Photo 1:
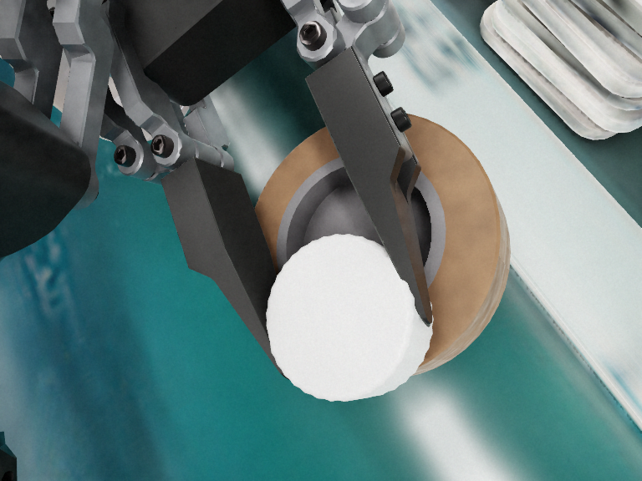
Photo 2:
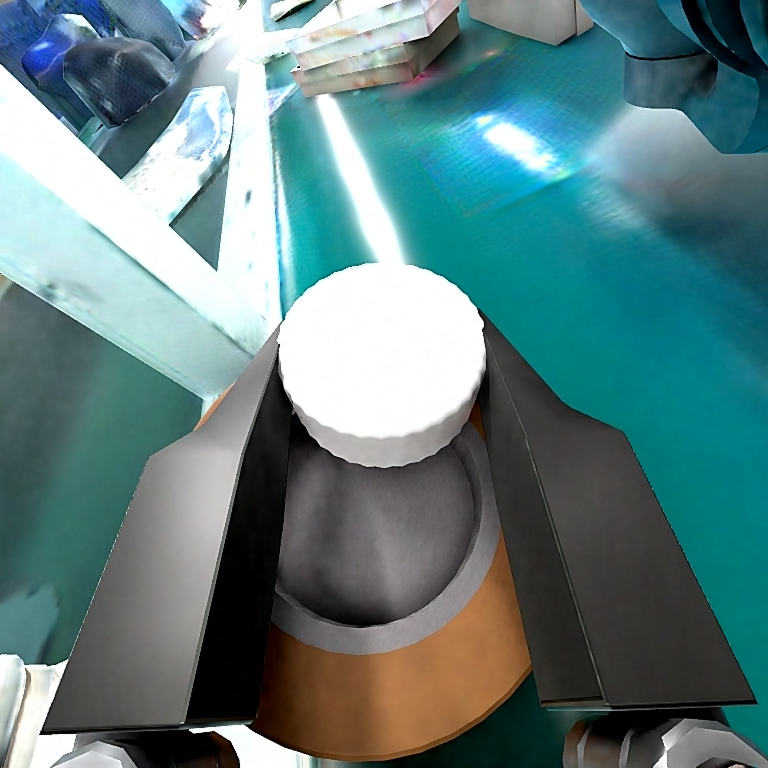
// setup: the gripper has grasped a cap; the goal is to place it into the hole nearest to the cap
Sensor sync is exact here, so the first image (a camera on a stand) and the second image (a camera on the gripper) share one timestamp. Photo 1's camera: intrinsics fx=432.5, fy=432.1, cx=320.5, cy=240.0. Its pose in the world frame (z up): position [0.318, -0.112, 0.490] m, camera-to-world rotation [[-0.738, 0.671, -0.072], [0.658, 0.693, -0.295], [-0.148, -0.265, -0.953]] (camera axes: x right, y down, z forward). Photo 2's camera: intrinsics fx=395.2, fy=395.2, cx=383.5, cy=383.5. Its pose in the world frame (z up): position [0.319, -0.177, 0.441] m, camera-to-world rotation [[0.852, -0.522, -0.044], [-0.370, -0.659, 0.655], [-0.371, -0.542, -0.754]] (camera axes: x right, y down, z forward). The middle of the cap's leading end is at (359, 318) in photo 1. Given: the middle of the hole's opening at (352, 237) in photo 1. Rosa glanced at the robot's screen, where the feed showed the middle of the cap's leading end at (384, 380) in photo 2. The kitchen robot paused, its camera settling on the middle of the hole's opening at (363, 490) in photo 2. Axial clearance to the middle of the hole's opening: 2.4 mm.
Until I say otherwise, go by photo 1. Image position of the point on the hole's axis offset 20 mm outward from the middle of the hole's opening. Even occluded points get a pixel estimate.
(315, 217)
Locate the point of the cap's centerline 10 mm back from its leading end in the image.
(341, 315)
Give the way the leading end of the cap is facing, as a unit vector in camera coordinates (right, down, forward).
[0.49, 0.23, 0.84]
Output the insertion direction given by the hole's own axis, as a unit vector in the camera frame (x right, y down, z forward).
[0.49, 0.23, 0.84]
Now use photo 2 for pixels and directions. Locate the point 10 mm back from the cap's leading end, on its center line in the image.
(382, 353)
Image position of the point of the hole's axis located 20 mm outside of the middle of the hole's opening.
(351, 452)
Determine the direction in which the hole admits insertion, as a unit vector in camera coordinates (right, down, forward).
[0.03, 0.50, 0.87]
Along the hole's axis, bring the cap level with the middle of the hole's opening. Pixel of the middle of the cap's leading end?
(384, 386)
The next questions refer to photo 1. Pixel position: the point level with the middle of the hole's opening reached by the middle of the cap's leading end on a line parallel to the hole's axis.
(363, 319)
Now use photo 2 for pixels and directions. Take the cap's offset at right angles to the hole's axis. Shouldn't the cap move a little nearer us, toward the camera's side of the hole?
Yes
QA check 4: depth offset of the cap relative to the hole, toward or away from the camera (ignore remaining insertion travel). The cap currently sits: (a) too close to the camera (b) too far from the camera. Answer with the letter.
b
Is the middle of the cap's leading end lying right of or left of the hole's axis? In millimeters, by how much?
7.0 mm right
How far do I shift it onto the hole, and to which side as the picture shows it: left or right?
7.0 mm to the left
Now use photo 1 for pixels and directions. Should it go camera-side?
No.
